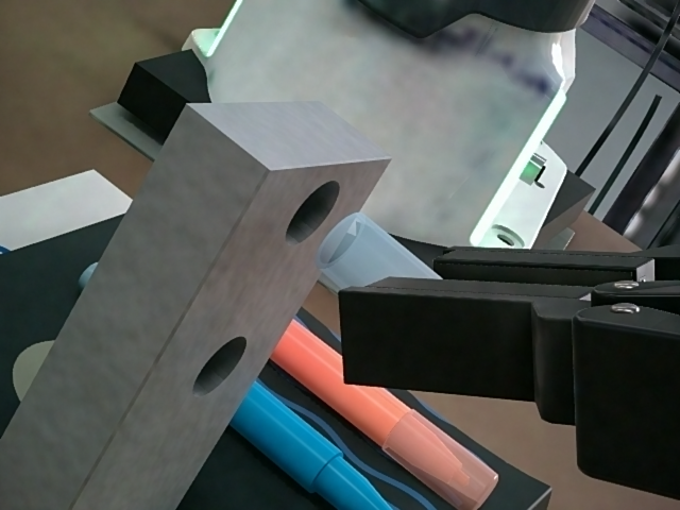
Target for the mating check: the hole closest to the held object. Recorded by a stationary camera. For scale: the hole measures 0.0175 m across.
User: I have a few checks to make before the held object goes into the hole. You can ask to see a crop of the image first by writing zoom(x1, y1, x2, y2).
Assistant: zoom(240, 150, 400, 310)
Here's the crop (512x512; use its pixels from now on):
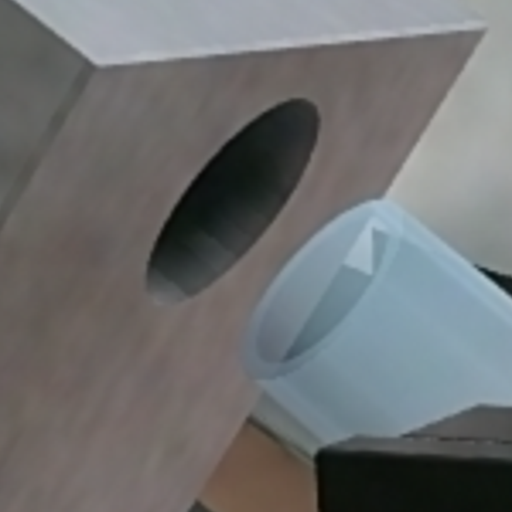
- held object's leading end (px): (322, 290)
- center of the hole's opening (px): (233, 202)
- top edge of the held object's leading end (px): (396, 203)
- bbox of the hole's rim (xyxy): [145, 99, 319, 305]
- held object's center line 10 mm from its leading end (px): (428, 380)
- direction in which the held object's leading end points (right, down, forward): [-0.70, -0.60, 0.38]
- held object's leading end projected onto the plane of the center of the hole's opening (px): (218, 208)
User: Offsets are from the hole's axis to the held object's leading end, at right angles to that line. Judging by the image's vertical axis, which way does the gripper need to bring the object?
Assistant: Up
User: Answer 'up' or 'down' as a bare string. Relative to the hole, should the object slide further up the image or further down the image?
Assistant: up
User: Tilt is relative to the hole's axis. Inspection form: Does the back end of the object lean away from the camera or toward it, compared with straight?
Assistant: The back end leans 4° toward the camera.
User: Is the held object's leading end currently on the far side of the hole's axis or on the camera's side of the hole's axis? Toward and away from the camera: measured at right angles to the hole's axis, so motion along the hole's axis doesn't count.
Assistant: camera's side
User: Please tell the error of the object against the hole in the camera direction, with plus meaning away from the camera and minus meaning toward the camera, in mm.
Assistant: -2 mm
